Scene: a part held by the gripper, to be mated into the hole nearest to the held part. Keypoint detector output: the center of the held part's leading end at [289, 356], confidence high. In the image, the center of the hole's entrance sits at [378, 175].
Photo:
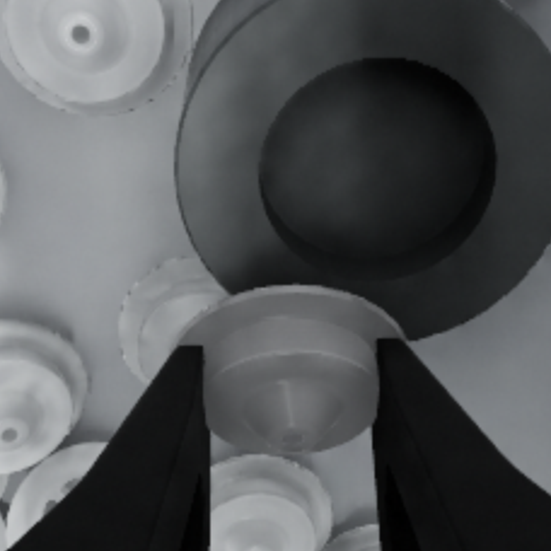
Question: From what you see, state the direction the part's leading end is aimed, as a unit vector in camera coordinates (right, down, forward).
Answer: [-0.06, -0.74, 0.67]
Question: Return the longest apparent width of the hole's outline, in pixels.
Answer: 240 px
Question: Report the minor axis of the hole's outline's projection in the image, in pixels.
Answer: 220 px
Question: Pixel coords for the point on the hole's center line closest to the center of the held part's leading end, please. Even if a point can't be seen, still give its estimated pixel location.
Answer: [392, 216]
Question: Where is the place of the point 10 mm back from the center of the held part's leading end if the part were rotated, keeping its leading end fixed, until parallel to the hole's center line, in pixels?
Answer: [293, 404]
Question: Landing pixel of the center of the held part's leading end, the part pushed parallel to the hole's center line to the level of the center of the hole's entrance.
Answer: [284, 305]
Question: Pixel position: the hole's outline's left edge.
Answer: [260, 197]
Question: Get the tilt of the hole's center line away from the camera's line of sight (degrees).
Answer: 23°
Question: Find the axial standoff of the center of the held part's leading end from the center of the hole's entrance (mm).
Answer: 12.8 mm
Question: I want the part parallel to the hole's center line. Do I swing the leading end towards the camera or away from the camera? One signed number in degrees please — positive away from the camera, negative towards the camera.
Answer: 21
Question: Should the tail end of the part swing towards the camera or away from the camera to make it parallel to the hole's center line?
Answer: towards
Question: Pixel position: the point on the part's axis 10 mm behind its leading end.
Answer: [292, 428]
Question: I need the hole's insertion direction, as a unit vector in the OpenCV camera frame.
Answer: [-0.07, -0.44, 0.90]
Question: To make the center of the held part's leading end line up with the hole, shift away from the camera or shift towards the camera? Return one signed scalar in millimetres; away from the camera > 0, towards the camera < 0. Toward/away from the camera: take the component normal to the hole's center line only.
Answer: -15.5
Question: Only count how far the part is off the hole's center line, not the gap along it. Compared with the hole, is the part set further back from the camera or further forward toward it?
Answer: Further back
